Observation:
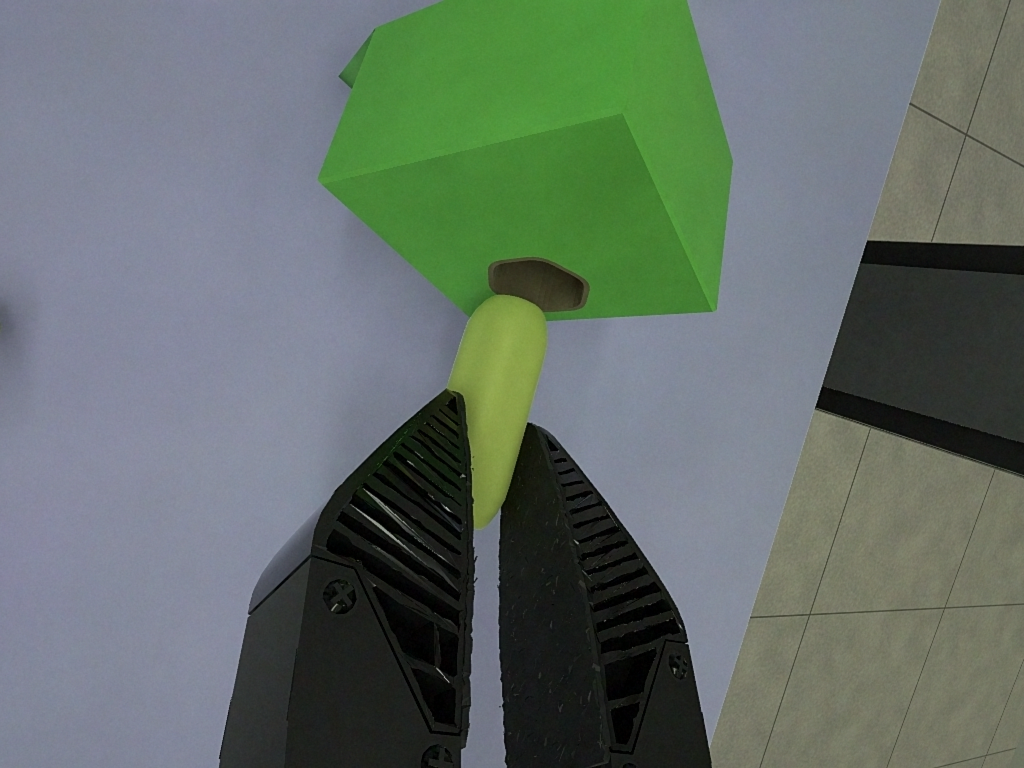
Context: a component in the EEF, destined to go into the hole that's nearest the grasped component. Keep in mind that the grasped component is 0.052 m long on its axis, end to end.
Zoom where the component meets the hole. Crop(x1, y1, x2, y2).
crop(370, 240, 690, 560)
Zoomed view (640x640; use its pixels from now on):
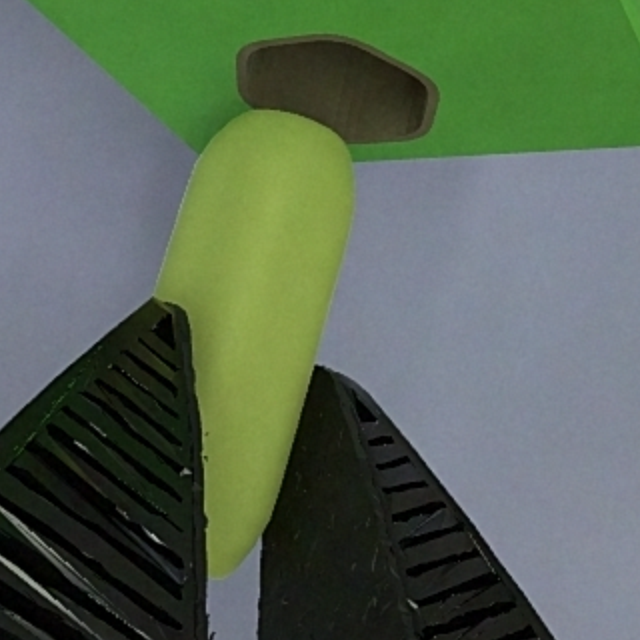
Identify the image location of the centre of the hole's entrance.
[335, 93]
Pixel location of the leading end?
[293, 132]
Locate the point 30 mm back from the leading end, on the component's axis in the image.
[222, 371]
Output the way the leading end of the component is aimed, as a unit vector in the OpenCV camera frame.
[0.27, -0.93, 0.24]
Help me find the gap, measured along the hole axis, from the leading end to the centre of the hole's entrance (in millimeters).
5.2 mm
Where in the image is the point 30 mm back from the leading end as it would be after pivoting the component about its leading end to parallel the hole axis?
[238, 369]
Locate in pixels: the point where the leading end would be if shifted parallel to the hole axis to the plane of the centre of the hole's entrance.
[301, 94]
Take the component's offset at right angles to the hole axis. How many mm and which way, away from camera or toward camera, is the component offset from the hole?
2.1 mm away from the camera.
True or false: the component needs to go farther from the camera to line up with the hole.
False
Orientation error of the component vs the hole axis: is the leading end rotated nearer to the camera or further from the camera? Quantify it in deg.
nearer, 6°
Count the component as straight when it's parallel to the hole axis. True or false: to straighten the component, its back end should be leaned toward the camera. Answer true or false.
true
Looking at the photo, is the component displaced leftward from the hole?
Yes
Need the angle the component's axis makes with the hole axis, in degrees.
7°
